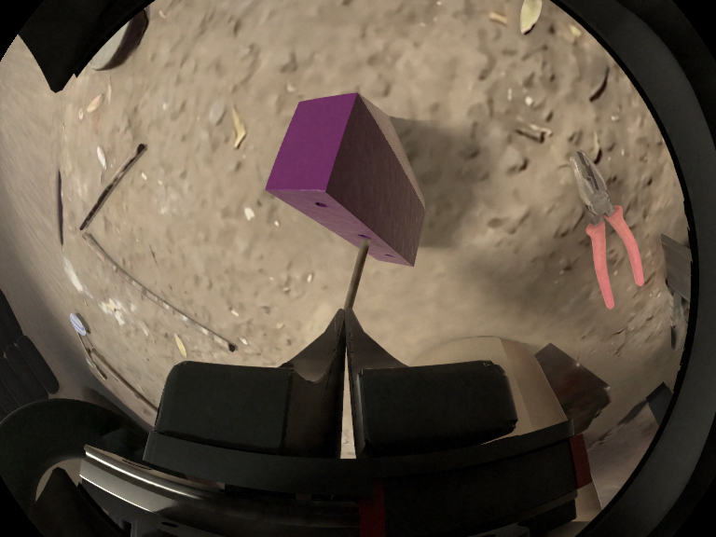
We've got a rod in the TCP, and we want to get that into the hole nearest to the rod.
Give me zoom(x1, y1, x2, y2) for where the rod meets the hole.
zoom(310, 200, 410, 300)
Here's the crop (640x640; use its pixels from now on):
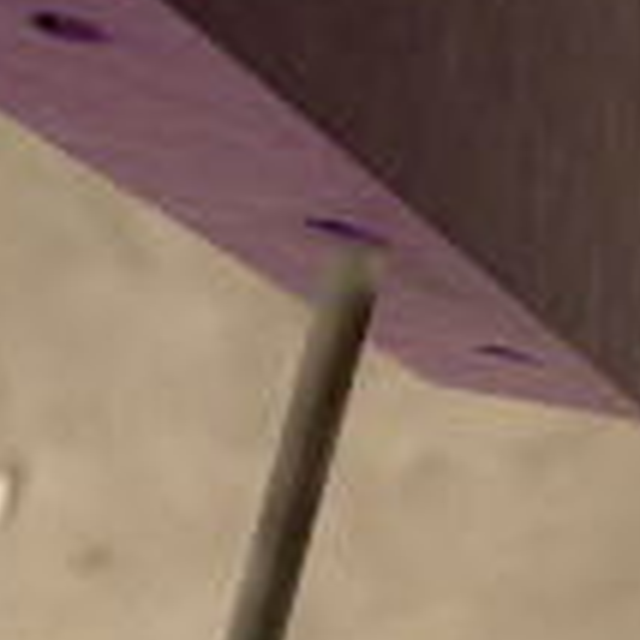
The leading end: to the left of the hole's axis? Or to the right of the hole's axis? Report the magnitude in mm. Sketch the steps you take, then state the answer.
Leading end at (360, 252), hole at (340, 229)
Gap along the axis ≈ 1.0 mm
Pushed straight in, it lands at (363, 241)
Its miss has a component of 24.6 px to the right
Scale that way ≈ 12.09 px/mm
Offset = 24.6 / 12.09 = 2.0 mm
Answer: right, 2.0 mm
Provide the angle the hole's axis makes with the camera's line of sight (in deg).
78°
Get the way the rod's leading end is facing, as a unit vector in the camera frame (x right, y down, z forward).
[0.26, -0.96, -0.05]
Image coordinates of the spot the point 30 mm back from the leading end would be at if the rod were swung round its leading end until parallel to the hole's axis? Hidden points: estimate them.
(273, 603)
